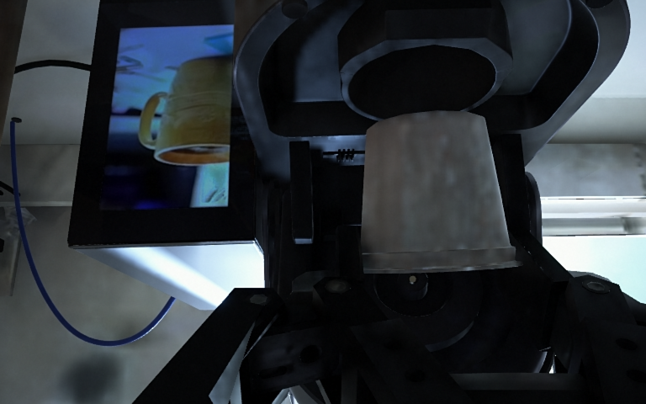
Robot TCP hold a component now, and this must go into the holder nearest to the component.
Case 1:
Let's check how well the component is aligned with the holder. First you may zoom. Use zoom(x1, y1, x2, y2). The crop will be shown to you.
zoom(240, 0, 620, 380)
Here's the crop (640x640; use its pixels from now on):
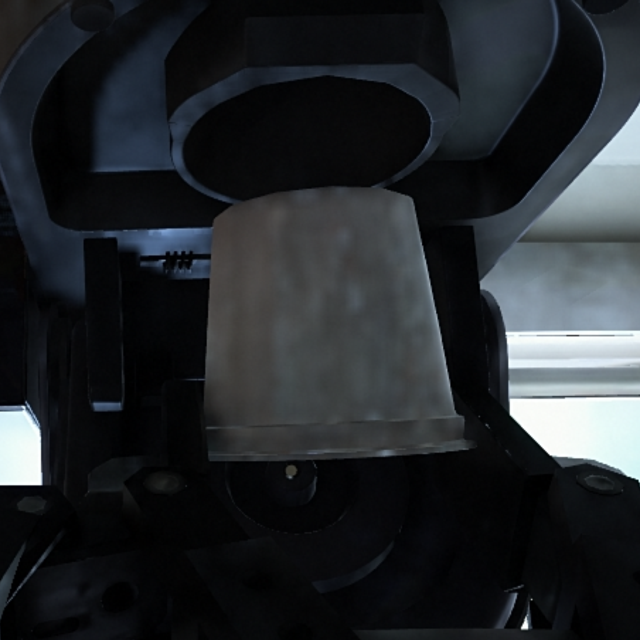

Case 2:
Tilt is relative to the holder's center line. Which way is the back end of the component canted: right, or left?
It's canted left.

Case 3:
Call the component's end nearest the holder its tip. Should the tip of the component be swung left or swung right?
It should be swung left.

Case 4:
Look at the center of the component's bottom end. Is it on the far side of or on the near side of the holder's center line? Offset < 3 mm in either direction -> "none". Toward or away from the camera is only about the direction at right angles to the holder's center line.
none

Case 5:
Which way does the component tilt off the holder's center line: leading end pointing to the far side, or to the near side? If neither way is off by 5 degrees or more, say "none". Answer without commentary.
near side

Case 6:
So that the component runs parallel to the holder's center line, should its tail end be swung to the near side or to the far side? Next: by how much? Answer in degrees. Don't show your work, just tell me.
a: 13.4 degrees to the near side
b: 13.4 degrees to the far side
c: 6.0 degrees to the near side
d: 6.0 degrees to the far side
a

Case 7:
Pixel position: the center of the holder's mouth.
x=304, y=146

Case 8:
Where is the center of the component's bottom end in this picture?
x=312, y=211

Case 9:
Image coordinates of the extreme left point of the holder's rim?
x=185, y=164

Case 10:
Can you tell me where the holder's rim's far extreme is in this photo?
x=310, y=201

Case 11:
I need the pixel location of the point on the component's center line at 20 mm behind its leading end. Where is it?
x=319, y=318

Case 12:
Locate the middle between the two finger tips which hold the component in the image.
x=312, y=424

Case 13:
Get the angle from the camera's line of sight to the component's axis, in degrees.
77.2 degrees

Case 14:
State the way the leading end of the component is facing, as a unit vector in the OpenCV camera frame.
[-0.05, -0.99, 0.09]

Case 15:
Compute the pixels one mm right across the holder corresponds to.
5.4

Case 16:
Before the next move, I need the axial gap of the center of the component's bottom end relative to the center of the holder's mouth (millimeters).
13 mm

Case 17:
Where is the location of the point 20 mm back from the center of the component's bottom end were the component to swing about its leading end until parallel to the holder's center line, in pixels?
x=322, y=312

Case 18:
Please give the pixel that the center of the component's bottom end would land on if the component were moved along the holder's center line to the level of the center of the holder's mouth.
x=305, y=148

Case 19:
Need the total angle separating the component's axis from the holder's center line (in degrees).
13.6 degrees
